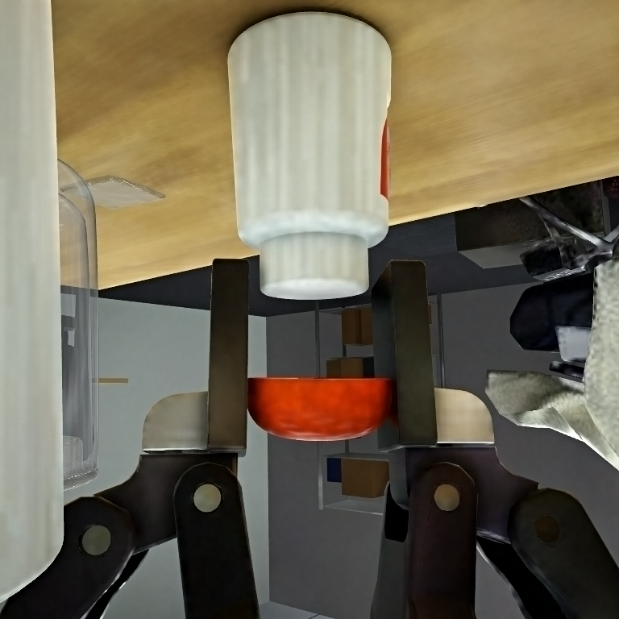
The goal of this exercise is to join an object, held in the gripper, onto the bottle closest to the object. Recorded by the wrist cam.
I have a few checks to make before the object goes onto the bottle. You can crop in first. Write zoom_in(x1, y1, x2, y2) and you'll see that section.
zoom_in(170, 240, 400, 470)
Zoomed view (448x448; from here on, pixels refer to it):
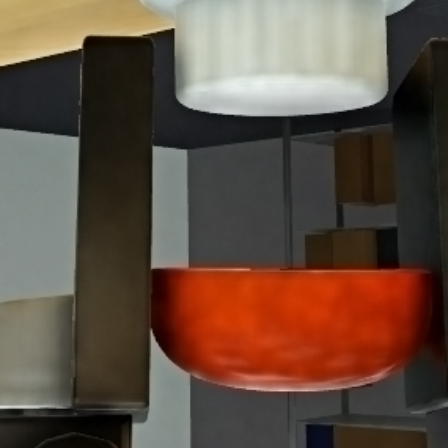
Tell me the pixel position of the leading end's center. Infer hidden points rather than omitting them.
(290, 268)
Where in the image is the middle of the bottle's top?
(282, 101)
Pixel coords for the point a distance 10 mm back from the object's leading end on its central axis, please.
(289, 366)
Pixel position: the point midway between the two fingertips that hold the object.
(282, 77)
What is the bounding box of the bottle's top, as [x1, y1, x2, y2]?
[177, 82, 389, 117]
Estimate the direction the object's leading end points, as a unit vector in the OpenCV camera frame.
[0.00, -0.99, 0.10]
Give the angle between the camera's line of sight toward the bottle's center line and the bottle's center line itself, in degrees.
81 degrees
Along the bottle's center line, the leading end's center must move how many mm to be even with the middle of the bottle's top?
17.2 mm
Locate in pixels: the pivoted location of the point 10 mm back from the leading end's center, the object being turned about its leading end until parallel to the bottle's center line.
(292, 366)
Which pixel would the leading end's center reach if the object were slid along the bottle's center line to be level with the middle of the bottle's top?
(286, 105)
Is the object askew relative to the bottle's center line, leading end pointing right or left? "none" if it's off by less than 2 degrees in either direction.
none
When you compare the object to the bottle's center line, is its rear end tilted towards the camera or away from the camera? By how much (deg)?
Away, 2 degrees
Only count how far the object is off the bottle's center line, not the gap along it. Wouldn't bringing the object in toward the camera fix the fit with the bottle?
Yes
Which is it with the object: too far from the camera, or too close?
Too far from the camera, 2.8 mm.
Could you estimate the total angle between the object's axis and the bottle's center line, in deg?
2 degrees
